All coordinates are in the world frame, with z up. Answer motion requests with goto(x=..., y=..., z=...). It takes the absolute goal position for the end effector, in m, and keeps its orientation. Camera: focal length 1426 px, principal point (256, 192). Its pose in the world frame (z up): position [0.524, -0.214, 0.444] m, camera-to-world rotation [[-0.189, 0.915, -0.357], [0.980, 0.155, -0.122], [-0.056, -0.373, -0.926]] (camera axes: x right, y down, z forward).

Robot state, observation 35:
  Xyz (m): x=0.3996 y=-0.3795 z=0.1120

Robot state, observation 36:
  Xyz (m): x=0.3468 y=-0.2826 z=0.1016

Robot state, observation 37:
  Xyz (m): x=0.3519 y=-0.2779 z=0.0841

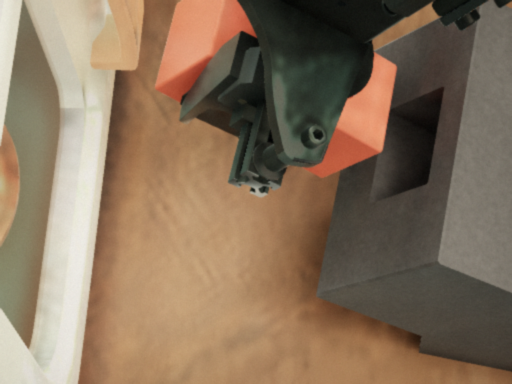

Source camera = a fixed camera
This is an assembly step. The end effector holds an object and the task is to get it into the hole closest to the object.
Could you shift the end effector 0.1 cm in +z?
goto(x=0.3519, y=-0.2779, z=0.0851)

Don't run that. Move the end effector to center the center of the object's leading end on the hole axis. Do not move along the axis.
goto(x=0.3578, y=-0.2724, z=0.0921)
